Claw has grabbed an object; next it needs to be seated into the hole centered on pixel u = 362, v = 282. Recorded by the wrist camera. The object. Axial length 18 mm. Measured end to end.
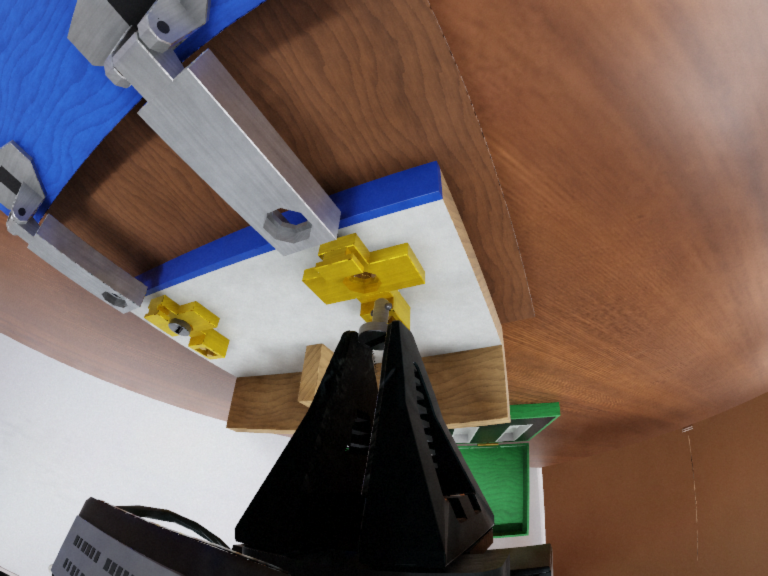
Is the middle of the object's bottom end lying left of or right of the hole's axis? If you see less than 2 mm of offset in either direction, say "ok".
right

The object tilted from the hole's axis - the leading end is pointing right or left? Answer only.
right

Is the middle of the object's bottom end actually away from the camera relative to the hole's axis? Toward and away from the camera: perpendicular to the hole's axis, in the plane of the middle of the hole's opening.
no

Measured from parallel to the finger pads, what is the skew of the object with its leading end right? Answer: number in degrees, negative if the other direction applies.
+3

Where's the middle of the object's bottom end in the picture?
(382, 300)

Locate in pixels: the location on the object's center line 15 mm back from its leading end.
(378, 333)

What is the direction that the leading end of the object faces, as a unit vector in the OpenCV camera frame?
[0.09, -0.78, 0.62]

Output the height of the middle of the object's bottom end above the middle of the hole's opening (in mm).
10 mm

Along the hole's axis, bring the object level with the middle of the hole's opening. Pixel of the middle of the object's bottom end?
(383, 280)
